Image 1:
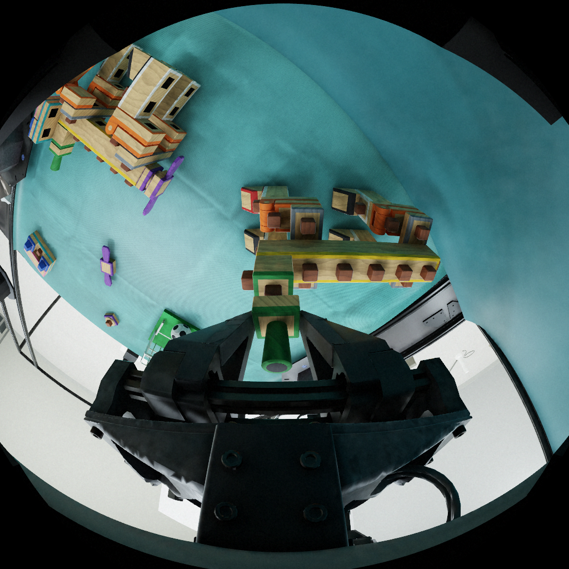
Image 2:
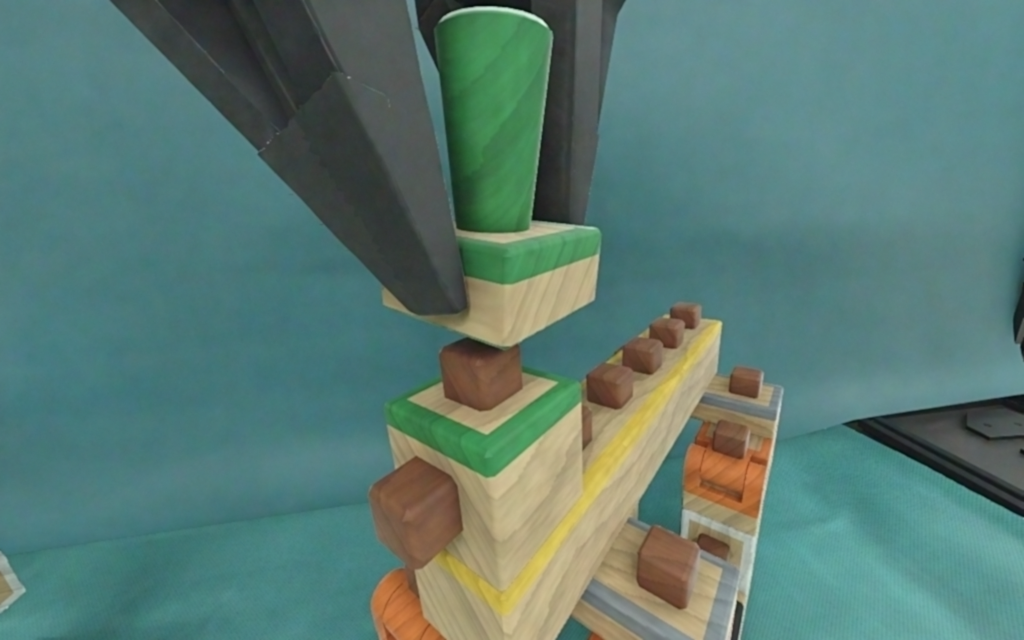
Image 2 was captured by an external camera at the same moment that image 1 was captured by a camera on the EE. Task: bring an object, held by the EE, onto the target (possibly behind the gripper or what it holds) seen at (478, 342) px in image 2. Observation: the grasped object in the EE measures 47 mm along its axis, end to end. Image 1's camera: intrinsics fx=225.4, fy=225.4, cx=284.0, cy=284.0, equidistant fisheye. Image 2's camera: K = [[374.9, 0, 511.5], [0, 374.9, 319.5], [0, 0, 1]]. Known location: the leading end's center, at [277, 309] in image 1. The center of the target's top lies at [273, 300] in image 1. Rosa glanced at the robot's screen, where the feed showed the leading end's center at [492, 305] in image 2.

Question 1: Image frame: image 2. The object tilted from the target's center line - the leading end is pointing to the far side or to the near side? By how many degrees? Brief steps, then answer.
If it were straight, the object would be seen about 75° from end-on
It's seen about 71° from end-on
Its tail end leans 75 - 71 = 4° to the near side, so its leading end points to the far side
Answer: 4° to the far side

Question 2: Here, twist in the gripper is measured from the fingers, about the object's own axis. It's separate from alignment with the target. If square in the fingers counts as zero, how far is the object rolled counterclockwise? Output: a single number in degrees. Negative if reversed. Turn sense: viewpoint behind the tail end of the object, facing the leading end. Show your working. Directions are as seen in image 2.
Across its leading end, its midline runs from [439, 290] to [559, 324]
Square in the fingers, that would run from [441, 290] to [557, 325]
So it's rolled about 2° counterclockwise
Answer: +2

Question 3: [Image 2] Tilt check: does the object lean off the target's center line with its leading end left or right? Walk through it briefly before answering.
Leading end at [492, 305]
30 mm back along its center line: [493, 145]
If it were straight, that would be at [478, 147]
The difference has a component of 14.0 px right
At about 5.56 px/mm, that's 14.0 / 5.56 = 2.5 mm
Its tail end leans asin(2.5 / 30) = 5° that way, so its leading end points left
Answer: left

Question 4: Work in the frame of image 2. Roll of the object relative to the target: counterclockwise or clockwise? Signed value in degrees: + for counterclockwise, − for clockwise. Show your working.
Across its leading end, its midline runs from [439, 290] to [559, 324]
Matched to the target, that would run from [441, 290] to [557, 325]
So it's rolled about 2° counterclockwise
Answer: +2

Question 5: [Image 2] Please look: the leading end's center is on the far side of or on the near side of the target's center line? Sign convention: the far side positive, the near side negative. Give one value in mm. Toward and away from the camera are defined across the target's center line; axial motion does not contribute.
+0.6

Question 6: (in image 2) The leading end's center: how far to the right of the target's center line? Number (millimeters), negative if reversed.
+3.6
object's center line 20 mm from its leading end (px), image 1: [276, 331]
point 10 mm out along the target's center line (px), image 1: [272, 309]
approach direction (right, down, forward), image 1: [-0.02, -0.59, 0.81]
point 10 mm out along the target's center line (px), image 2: [474, 296]
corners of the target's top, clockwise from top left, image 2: [435, 347], [478, 329], [521, 338], [480, 359]
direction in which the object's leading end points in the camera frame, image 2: [-0.02, 0.93, 0.37]
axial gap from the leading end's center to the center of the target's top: 7.6 mm
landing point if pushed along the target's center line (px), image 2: [495, 340]
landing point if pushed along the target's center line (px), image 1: [277, 302]

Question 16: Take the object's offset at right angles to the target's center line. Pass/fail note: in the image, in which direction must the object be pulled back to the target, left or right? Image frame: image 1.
Left

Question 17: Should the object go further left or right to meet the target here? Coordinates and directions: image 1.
left
